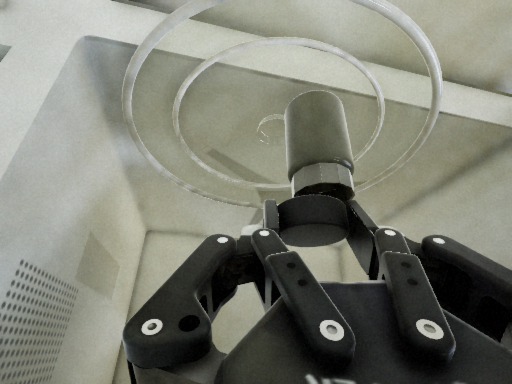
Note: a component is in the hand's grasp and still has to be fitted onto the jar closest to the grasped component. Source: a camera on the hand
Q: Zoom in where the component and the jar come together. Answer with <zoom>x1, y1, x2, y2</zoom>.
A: <zoom>240, 110, 400, 270</zoom>
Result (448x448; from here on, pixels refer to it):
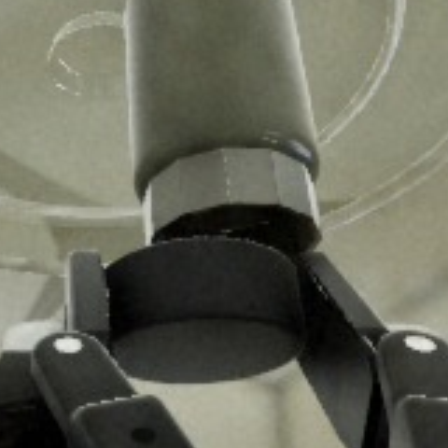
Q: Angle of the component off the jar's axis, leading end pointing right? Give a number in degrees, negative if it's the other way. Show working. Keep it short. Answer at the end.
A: Leading end at (193, 280)
10 mm back along its center line: (197, 323)
If it were straight, that would be at (196, 322)
The difference has a component of 0.2 px right
At about 4.81 px/mm, that's 0.2 / 4.81 = 0.0 mm
Its back end leans asin(0.0 / 10) = 0° that way
=> 0
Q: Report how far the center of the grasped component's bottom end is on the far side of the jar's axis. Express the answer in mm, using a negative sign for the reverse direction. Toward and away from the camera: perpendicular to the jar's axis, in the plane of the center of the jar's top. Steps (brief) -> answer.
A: Leading end at (193, 280), jar at (232, 246)
Gap along the axis ≈ 6.3 mm
Pushed straight on, it lands at (190, 254)
Its miss has a component of 3.9 px away from the camera
Scale that way ≈ 2.1 px/mm
Offset = 3.9 / 2.1 = 1.9 mm
=> 1.9
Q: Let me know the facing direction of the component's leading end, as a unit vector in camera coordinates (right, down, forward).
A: [0.01, -0.88, 0.48]
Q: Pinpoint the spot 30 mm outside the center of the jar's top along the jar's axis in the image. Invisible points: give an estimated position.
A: (248, 380)
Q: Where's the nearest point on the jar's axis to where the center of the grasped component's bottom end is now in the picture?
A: (235, 272)
